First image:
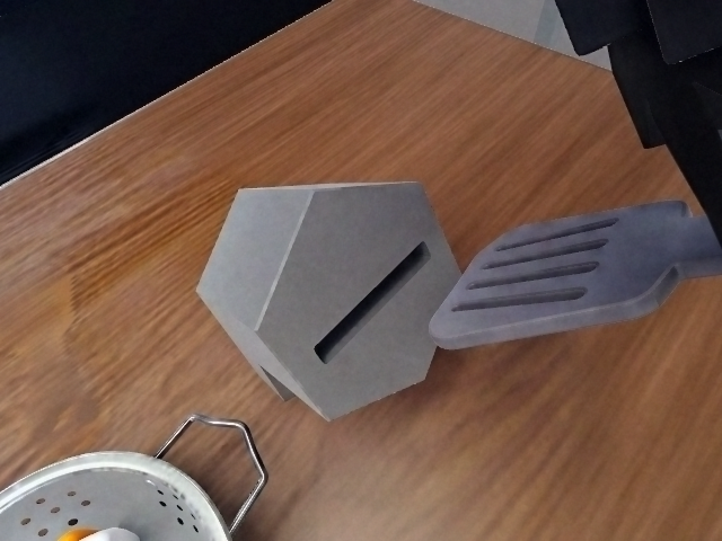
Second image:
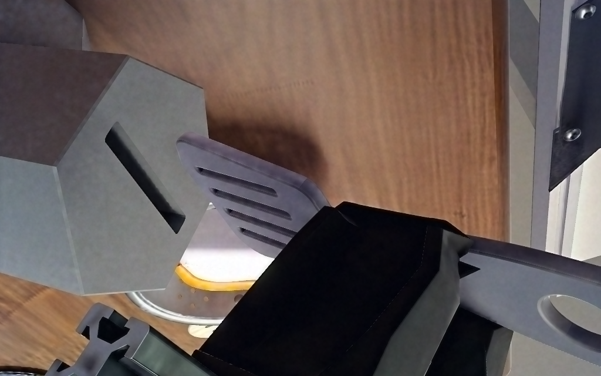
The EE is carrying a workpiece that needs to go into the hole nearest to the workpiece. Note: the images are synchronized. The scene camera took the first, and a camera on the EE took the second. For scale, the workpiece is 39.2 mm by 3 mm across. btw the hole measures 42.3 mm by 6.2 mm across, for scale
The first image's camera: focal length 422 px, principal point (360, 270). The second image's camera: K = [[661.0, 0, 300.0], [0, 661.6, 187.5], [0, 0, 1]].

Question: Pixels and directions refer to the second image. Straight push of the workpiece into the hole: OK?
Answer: Not yet. Tilt the workpiece's back end 5° toward the top of the picture and 17° to the far side, pivoting on its leading end. Roll it 4° counterclockwise, as seen from its back end. Move the workpiece 8 mm to the far side. Then guide it straight in.

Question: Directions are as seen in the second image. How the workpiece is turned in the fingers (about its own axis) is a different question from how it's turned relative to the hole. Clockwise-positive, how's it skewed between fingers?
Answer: +6°

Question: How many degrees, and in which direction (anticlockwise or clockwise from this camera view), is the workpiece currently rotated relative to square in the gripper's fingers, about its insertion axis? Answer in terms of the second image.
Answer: 6°, clockwise
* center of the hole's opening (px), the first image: (377, 299)
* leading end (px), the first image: (458, 285)
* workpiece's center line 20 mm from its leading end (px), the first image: (545, 270)
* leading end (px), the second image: (207, 191)
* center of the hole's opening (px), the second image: (149, 182)
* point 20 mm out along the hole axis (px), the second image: (215, 195)
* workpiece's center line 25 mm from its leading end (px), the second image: (283, 216)
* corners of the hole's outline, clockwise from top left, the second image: (116, 119), (186, 217), (176, 235), (103, 139)
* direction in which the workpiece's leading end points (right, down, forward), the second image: [-0.72, -0.20, 0.66]
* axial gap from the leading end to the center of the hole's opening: 23 mm
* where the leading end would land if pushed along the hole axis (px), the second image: (129, 176)
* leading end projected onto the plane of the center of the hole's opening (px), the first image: (390, 269)

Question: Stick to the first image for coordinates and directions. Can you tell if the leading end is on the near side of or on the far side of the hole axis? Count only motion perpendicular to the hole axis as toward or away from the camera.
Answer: far side

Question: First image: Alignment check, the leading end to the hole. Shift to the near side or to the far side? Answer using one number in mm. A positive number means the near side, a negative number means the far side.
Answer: +2
